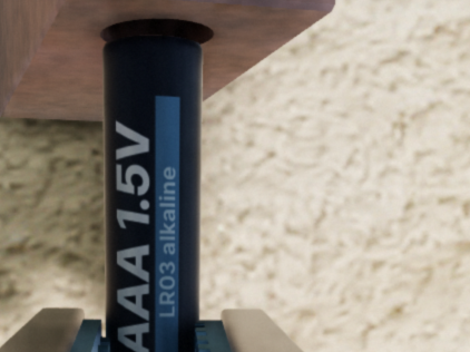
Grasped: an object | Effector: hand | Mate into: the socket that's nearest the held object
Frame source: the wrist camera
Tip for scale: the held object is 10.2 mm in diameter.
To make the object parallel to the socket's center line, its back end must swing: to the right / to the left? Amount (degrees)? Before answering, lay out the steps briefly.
Leading end at (152, 42)
20 mm back along its center line: (152, 246)
If it were straight, that would be at (154, 246)
The difference has a component of 2.5 px to the left
At about 9.39 px/mm, that's 2.5 / 9.39 = 0.3 mm
Its back end leans asin(0.3 / 20) = 1° that way, so its leading end points to the right
Answer: Right, 1 deg
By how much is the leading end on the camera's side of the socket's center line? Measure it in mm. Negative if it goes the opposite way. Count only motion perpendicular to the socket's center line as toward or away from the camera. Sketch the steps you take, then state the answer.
Leading end at (152, 42), socket at (157, 35)
Gap along the axis ≈ 0.8 mm
Pushed straight in, it lands at (152, 34)
Its miss has a component of 0.4 px nearer to the camera
Scale that way ≈ 2.73 px/mm
Offset = 0.4 / 2.73 = 0.1 mm
Answer: 0.1
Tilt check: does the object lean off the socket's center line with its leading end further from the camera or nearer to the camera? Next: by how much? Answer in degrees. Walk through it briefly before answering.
Leading end at (152, 42)
20 mm back along its center line: (152, 246)
If it were straight, that would be at (154, 246)
The difference has a component of 0.8 px further from the camera
At about 0.68 px/mm, that's 0.8 / 0.68 = 1.2 mm
Its back end leans asin(1.2 / 20) = 3° that way, so its leading end points nearer to the camera
Answer: Nearer, 3 deg
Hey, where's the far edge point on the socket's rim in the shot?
(157, 50)
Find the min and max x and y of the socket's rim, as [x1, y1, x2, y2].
[100, 18, 213, 50]
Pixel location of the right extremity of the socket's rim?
(214, 34)
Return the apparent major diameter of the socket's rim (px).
113 px
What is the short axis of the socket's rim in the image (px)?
31 px
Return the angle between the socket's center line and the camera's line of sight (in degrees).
76 deg
